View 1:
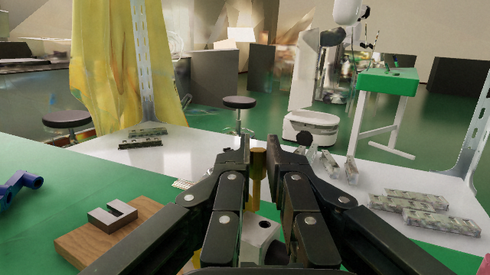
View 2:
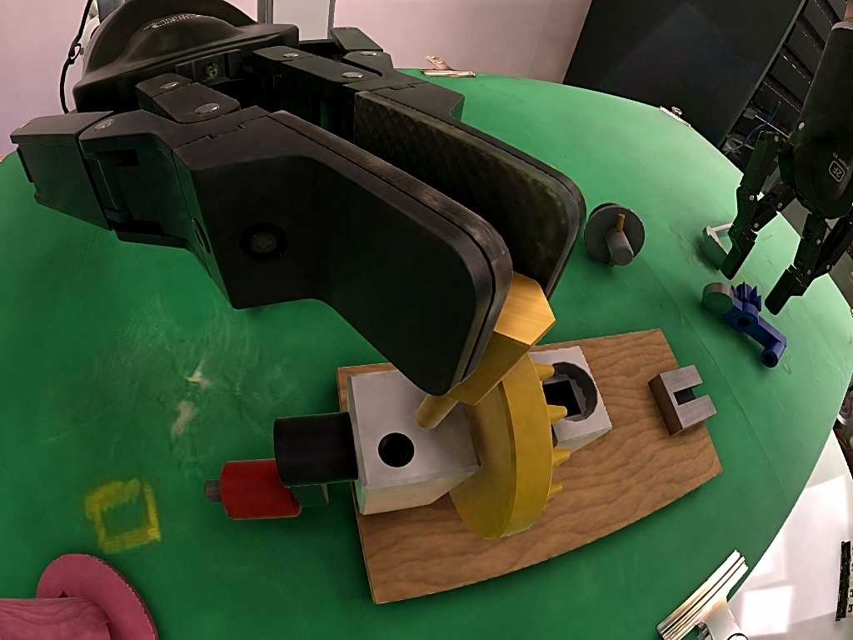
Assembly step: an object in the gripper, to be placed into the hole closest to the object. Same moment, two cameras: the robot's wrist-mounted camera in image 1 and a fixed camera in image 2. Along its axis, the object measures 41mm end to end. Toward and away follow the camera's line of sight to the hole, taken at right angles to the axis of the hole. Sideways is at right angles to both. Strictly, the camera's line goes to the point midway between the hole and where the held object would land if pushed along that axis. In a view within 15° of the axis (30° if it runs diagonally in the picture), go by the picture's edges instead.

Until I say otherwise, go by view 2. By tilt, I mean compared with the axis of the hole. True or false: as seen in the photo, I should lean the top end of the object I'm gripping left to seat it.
True

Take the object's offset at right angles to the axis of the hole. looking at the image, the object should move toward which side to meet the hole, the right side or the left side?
the left side

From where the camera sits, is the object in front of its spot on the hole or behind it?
behind

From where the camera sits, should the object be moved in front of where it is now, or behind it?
in front

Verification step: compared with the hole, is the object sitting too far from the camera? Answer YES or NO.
YES
